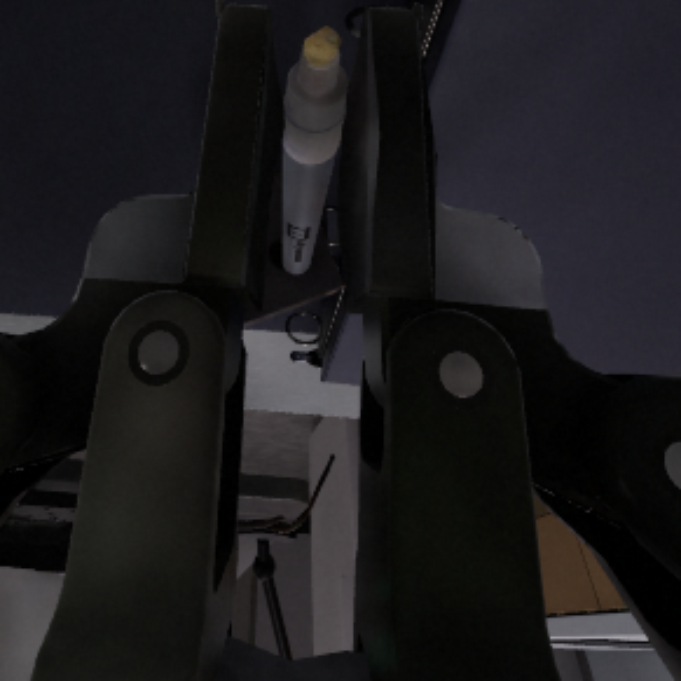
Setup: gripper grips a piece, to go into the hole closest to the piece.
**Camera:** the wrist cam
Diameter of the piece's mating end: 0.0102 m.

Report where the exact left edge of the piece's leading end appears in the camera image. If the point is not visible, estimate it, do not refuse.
(282, 261)
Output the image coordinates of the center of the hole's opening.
(285, 253)
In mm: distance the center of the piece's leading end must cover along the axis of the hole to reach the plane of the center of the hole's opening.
Hard to tell from nearly end-on: about 0 to 5 mm. A side view would settle it.
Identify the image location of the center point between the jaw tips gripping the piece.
(316, 61)
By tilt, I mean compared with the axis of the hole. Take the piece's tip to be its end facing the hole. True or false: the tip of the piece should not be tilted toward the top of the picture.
False
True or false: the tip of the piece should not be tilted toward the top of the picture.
False
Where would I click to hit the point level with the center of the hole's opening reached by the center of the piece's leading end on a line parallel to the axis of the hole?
(295, 261)
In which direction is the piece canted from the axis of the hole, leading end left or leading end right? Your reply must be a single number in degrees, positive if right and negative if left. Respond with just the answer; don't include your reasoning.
5
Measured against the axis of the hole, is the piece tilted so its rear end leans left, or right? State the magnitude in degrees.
5° left
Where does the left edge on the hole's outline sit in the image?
(268, 253)
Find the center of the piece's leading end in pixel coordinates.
(296, 260)
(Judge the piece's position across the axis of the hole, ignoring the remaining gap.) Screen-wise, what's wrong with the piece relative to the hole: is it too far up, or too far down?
It's too far down on the screen.
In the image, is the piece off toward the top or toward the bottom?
Bottom
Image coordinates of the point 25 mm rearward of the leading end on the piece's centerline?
(298, 243)
